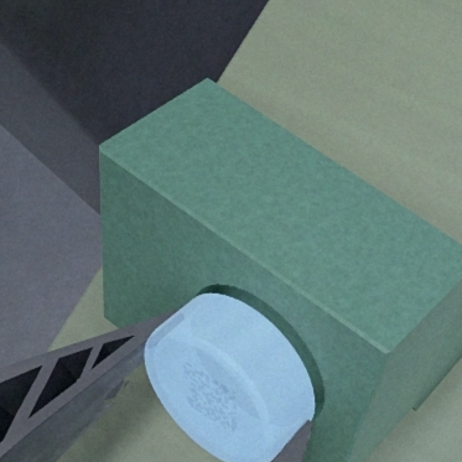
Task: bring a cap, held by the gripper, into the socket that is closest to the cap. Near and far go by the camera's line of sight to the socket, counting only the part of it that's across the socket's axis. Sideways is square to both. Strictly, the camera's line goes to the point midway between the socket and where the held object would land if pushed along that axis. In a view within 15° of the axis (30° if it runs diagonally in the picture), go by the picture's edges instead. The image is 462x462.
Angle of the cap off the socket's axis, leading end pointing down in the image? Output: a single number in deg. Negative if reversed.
0.6
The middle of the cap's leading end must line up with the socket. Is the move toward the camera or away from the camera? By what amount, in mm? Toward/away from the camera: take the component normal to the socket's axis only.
Toward, 0.1 mm
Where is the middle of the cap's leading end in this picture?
(248, 364)
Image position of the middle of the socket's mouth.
(255, 357)
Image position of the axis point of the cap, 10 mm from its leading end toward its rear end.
(213, 395)
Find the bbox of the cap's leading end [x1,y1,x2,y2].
[185, 292, 315, 432]
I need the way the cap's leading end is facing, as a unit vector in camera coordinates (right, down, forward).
[0.61, -0.57, 0.55]
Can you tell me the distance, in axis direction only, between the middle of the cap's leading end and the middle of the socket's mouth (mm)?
2.2 mm
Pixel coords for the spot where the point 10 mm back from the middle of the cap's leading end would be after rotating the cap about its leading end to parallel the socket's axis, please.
(213, 396)
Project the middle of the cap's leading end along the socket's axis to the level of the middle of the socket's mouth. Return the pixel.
(255, 358)
